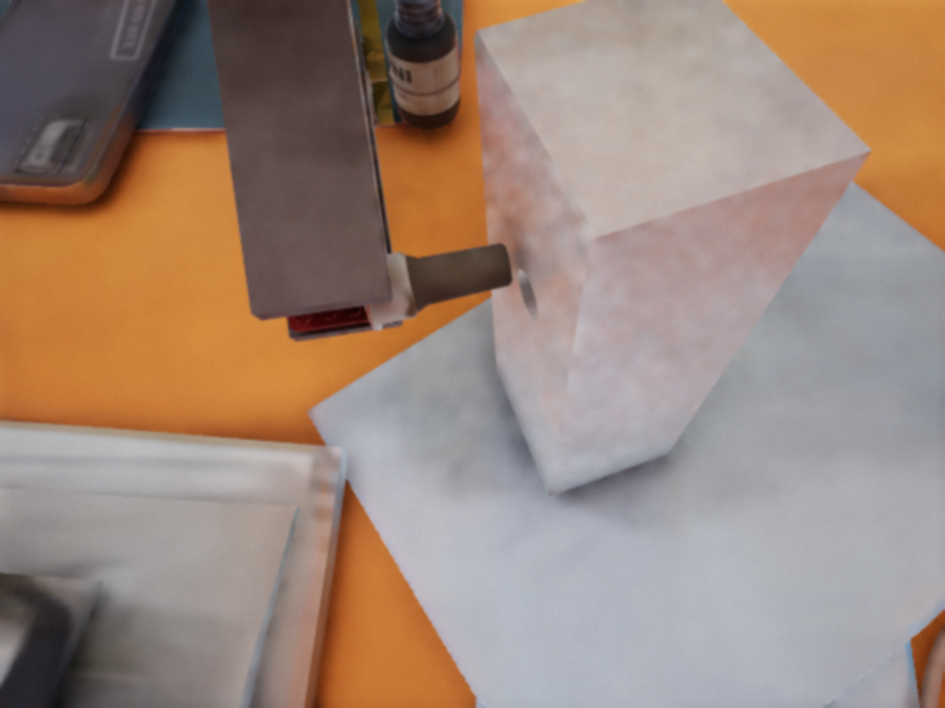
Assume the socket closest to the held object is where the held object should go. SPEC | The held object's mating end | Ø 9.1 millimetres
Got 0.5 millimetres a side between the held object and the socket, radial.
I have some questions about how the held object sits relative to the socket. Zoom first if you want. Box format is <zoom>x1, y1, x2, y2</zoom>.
<zoom>360, 170, 580, 390</zoom>
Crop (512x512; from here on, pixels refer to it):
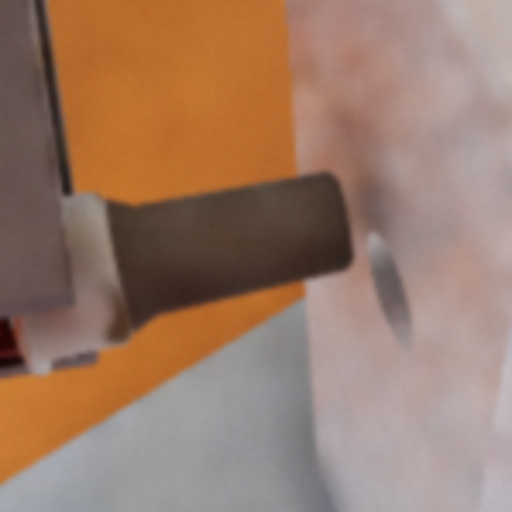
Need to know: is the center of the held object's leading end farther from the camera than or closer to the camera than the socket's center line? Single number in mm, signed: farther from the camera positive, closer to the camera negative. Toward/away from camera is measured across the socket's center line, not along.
1.1
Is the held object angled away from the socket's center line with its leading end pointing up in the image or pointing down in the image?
Down
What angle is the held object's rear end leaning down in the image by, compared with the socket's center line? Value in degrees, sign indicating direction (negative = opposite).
-6
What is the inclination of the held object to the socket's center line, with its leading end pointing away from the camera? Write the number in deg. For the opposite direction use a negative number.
-6
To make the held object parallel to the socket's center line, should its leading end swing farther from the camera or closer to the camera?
Farther
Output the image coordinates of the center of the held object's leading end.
x=344, y=219
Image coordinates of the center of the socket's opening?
x=390, y=292
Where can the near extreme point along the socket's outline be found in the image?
x=404, y=289
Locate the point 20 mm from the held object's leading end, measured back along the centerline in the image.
x=105, y=269
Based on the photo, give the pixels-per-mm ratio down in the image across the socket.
12.3
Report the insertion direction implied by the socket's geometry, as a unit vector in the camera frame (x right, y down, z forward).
[0.95, -0.31, 0.10]
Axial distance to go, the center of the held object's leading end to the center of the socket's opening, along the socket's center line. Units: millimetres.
1.6 mm
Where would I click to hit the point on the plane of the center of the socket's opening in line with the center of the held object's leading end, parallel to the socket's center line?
x=363, y=213
